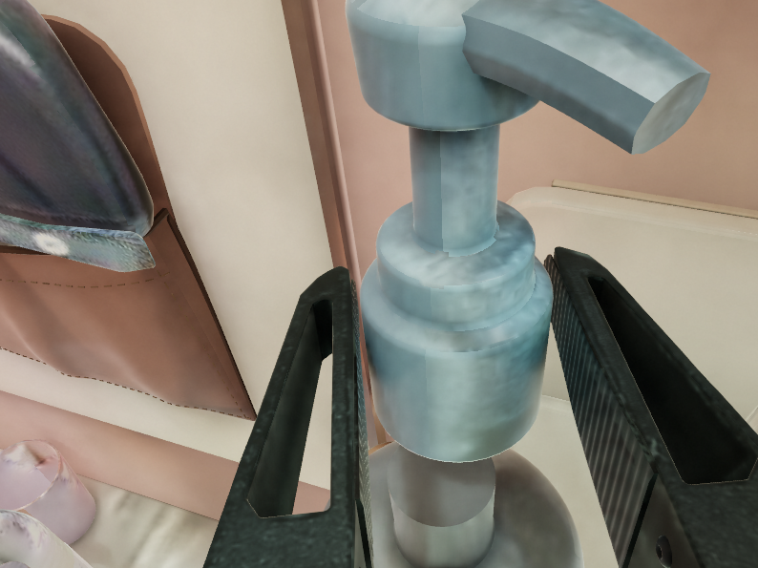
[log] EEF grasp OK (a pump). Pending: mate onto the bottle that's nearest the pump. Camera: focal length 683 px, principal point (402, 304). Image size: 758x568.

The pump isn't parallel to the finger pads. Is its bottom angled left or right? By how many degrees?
0.4° right
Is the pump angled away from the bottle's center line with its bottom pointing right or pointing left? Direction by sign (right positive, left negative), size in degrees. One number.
-0.3
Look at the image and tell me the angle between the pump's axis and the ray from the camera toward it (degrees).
39.9
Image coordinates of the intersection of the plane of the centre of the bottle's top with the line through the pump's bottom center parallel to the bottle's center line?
(457, 482)
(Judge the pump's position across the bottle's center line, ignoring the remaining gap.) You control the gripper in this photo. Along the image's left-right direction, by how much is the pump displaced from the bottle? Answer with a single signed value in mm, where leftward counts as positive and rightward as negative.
-3.4 mm
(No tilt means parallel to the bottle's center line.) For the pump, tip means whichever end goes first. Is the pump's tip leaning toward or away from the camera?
It's leaning toward the camera.
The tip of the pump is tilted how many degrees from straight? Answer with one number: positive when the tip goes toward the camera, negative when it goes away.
+6.3°
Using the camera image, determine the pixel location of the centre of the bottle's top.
(441, 474)
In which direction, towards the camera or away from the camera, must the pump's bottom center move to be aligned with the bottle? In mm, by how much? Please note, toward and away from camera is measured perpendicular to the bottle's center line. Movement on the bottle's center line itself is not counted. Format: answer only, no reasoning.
1.9 mm away
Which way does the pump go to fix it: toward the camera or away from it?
Away from the camera, 1.9 mm.
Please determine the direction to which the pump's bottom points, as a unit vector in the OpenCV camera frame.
[0.06, 0.74, 0.67]
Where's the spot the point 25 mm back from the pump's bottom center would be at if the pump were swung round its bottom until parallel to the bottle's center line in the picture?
(455, 301)
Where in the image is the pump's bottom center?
(456, 394)
